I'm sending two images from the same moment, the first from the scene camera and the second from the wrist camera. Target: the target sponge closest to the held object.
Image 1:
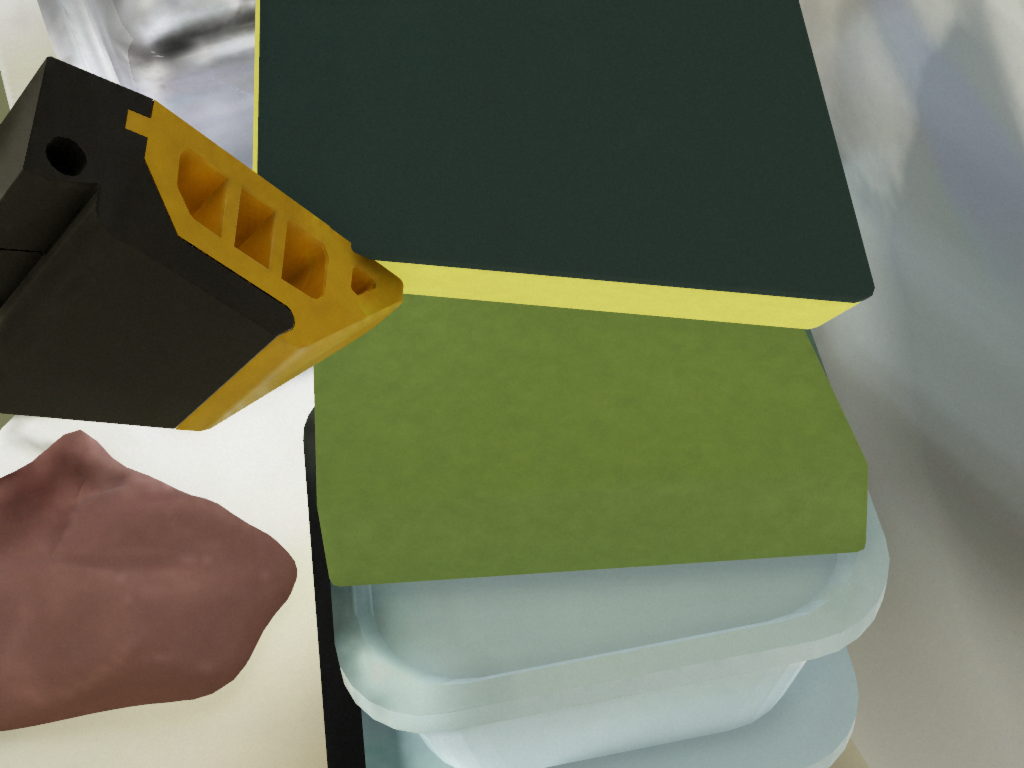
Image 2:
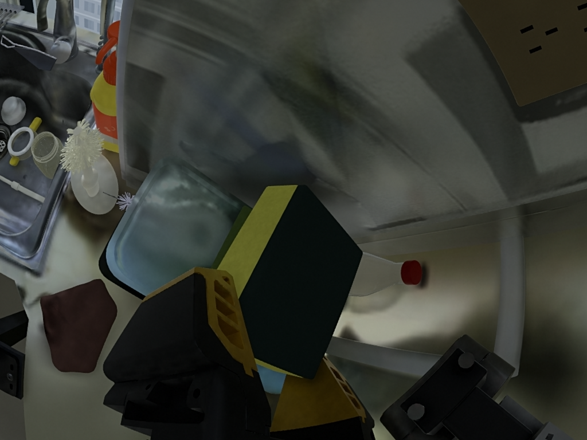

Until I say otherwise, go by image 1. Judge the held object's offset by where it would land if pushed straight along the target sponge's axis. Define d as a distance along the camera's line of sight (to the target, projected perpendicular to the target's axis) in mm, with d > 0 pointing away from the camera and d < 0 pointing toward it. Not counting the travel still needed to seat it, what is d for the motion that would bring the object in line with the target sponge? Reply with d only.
-9.4
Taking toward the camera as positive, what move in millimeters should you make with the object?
9.4 mm
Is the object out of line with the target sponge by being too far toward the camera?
No
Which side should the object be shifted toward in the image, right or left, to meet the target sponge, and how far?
Right, 5.7 mm
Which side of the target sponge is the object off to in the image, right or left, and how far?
Left, 5.7 mm
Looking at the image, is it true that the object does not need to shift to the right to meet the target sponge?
No
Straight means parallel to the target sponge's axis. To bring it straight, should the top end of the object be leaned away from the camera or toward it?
Lean it 12 degrees away from the camera.
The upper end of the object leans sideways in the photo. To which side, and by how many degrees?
Right, 7°
